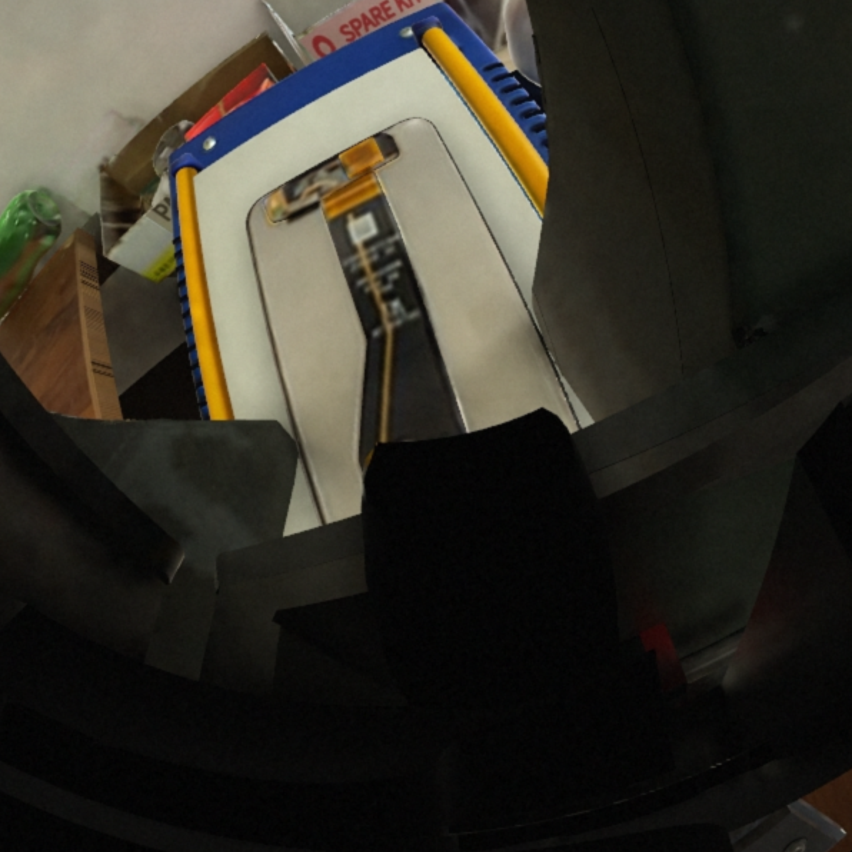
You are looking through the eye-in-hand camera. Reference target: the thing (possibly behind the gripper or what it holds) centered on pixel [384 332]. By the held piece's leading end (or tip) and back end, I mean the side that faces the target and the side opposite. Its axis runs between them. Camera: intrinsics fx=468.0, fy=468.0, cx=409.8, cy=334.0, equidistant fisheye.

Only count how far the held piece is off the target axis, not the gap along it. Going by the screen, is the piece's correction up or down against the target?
The correction is up on the screen.
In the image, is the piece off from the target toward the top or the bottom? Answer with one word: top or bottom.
bottom
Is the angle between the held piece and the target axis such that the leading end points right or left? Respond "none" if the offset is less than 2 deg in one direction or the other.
none
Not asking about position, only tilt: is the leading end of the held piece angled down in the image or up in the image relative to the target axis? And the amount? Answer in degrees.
0 deg
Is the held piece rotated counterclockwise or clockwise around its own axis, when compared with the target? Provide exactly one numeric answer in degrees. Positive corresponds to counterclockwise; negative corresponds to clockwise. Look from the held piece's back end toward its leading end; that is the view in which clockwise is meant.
-1
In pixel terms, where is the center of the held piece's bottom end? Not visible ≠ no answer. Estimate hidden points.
x=405, y=375
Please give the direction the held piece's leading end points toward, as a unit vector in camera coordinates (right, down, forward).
[0.29, 0.26, 0.92]
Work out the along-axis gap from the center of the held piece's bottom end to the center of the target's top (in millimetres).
3.0 mm
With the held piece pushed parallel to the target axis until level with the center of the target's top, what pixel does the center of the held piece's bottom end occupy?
x=408, y=377
